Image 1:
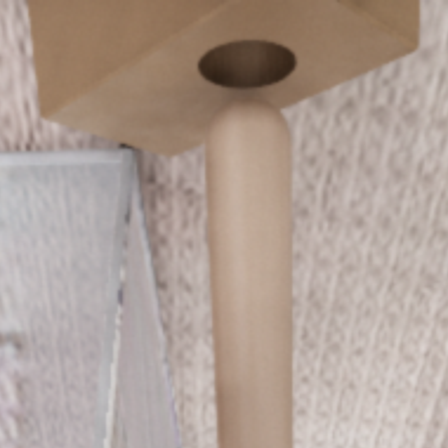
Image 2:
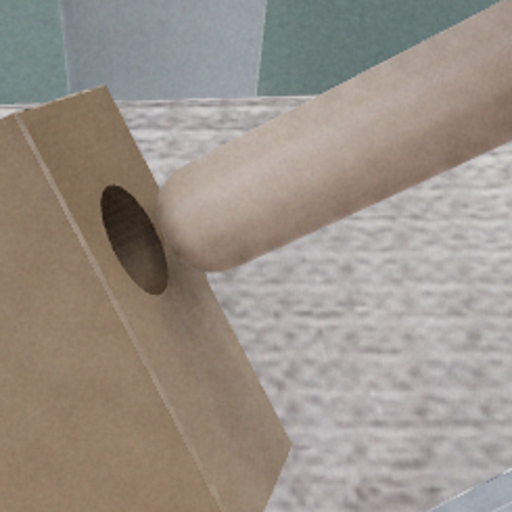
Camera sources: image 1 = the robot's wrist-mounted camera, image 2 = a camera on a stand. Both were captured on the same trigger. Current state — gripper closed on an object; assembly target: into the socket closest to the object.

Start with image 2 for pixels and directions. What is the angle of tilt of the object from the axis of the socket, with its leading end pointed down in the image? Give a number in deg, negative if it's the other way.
0.5
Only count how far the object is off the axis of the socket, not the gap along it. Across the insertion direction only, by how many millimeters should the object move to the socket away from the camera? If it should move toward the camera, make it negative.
-1.5 mm
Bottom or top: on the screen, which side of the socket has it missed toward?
bottom
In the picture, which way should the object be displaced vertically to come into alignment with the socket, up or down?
Up
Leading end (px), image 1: [246, 106]
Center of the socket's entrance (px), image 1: [247, 65]
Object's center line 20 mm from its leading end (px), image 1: [250, 240]
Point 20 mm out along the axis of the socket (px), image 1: [251, 206]
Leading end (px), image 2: [174, 233]
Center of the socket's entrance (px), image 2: [135, 239]
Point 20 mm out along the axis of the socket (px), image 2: [264, 177]
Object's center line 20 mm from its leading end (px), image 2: [305, 169]
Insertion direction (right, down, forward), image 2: [-0.82, 0.41, 0.41]
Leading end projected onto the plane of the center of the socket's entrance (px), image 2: [144, 248]
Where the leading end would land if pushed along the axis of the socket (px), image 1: [245, 72]
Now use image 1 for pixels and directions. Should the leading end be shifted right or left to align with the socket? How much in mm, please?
0.3 mm right
